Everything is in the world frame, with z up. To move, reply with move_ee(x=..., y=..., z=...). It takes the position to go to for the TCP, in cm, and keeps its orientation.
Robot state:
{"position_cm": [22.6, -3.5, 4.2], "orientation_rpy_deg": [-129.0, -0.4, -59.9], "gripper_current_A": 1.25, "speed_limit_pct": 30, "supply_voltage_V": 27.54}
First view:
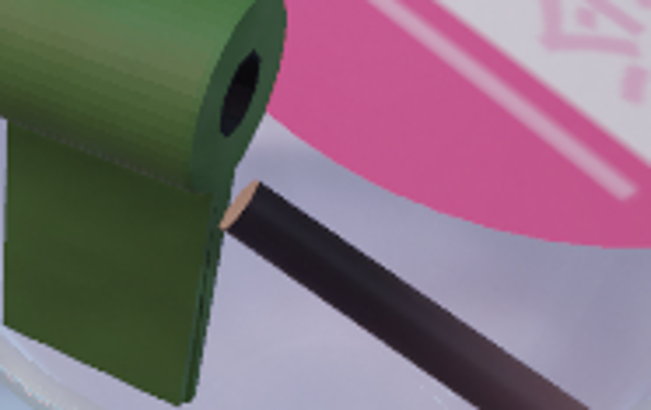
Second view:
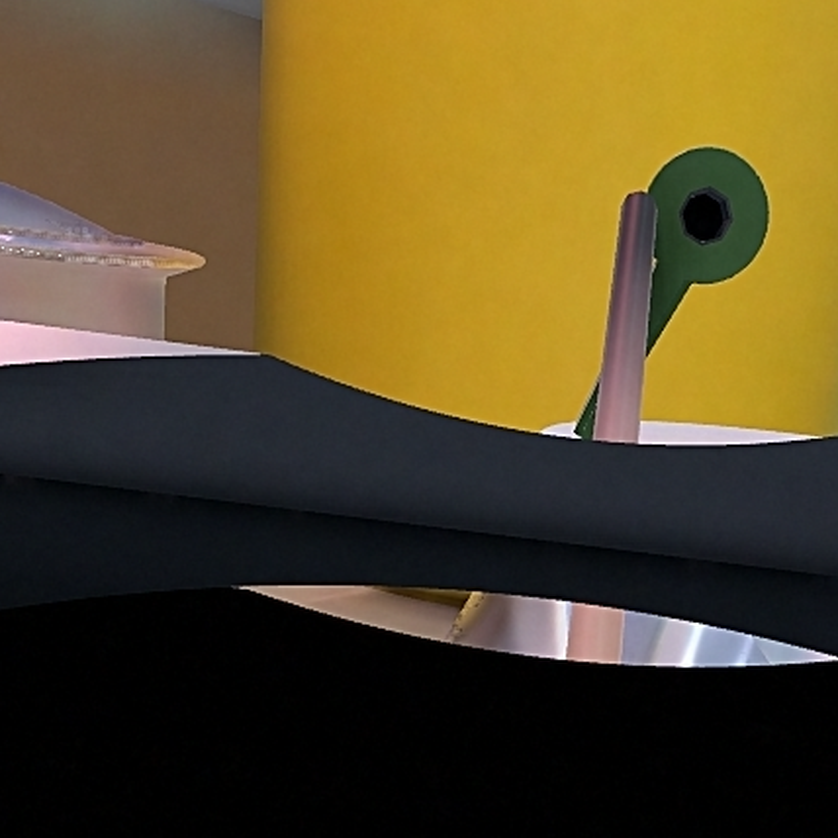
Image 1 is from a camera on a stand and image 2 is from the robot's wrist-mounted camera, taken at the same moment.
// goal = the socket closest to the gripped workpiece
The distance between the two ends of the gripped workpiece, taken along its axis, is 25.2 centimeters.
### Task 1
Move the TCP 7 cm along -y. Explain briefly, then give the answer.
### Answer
Now at [22.6, -3.5, 4.2]
Move by [0.0, -7.0, 0.0]
x: 22.6 + 0.0 = 22.6
y: -3.5 - 7.0 = -10.5
z: 4.2 + 0.0 = 4.2
Answer: move_ee(x=22.6, y=-10.5, z=4.2)

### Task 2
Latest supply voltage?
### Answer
27.54 V
